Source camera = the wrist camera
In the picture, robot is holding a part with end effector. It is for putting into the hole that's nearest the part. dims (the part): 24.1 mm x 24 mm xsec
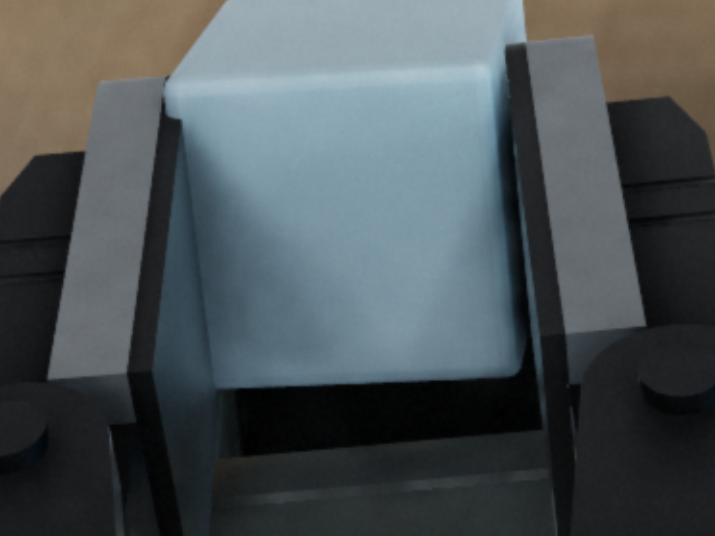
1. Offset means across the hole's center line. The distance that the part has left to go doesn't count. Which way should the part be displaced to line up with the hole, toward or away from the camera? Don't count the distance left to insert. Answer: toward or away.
away

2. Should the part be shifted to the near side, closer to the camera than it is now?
No

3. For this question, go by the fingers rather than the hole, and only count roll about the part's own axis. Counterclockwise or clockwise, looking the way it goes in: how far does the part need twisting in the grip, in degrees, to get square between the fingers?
counterclockwise, 7 degrees

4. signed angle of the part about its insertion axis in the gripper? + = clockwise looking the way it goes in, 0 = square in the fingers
+7°

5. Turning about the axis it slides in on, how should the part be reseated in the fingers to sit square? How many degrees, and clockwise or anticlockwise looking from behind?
7 degrees anticlockwise

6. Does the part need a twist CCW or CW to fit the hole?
It needs an 8° twist CCW.

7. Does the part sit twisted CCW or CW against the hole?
It sits twisted 8° CW.

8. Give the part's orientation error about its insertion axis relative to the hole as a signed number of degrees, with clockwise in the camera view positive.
8°
